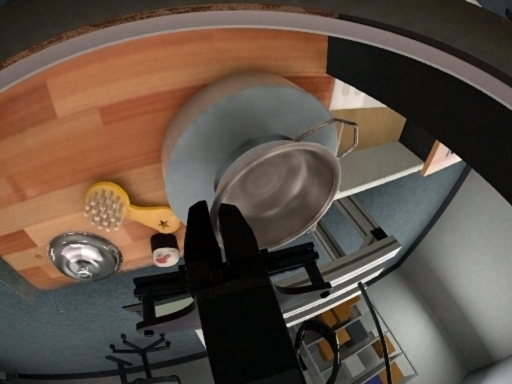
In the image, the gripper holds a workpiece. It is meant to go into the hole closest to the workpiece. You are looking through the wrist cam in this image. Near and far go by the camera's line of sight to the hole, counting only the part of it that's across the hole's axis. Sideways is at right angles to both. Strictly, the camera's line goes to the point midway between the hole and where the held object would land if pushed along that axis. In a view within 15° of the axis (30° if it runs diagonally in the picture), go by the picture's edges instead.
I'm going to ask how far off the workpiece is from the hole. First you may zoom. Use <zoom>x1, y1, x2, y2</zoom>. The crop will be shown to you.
<zoom>120, 0, 340, 220</zoom>
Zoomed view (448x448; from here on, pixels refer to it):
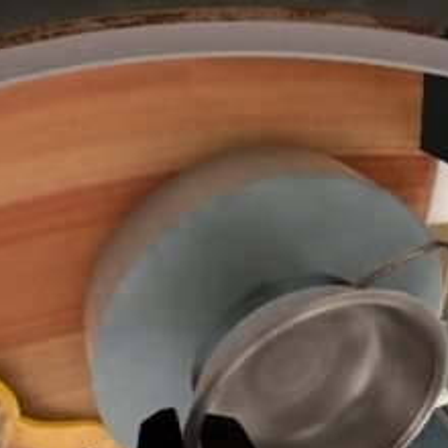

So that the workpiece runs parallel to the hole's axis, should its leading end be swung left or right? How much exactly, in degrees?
Right, 1°

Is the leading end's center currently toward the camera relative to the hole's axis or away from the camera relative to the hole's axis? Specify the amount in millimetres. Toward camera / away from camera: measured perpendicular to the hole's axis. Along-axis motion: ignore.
Toward, 11.4 mm

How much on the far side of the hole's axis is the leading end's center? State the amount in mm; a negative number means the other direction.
-11.4

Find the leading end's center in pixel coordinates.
(290,366)

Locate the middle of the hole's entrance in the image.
(287,360)

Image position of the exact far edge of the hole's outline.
(320,410)

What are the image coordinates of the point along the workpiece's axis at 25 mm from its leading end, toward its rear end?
(322,413)

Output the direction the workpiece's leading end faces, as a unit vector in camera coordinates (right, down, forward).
[-0.39, -0.64, 0.66]

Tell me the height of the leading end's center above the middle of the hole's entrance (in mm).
13.9 mm

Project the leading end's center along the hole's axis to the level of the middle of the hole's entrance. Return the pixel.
(275,343)
